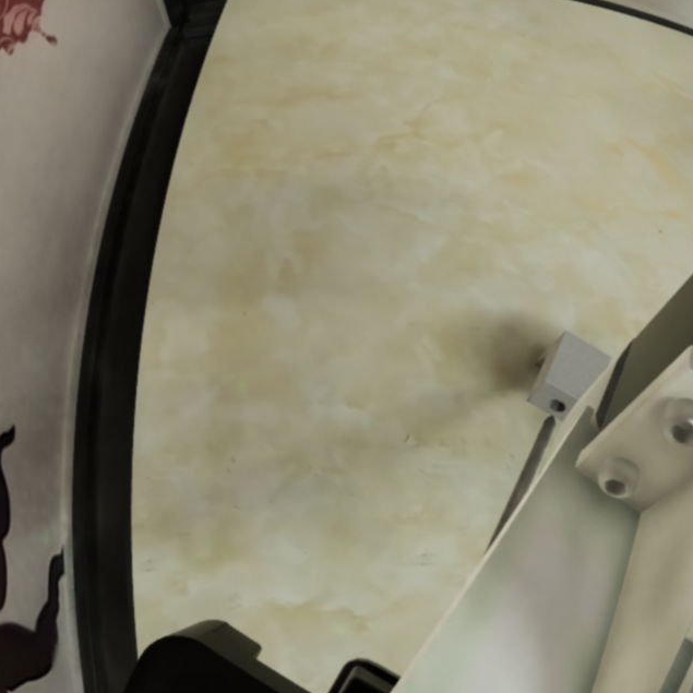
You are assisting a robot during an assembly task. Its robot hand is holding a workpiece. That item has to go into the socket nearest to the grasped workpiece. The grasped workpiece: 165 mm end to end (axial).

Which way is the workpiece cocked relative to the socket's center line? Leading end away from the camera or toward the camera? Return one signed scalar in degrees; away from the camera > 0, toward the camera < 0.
16.4
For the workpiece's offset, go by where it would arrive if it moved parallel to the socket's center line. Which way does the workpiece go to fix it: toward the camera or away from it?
Toward the camera, 2.3 mm.
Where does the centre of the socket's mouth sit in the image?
(556, 405)
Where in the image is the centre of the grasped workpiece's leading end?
(552, 417)
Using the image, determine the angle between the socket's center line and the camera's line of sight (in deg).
54.8
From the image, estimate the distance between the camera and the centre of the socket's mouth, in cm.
25.1 cm
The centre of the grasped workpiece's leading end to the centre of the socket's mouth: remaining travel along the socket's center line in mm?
5.0 mm
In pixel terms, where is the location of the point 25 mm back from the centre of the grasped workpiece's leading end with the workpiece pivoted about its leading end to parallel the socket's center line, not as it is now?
(534, 461)
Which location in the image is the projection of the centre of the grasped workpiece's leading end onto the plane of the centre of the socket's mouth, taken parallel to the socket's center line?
(555, 408)
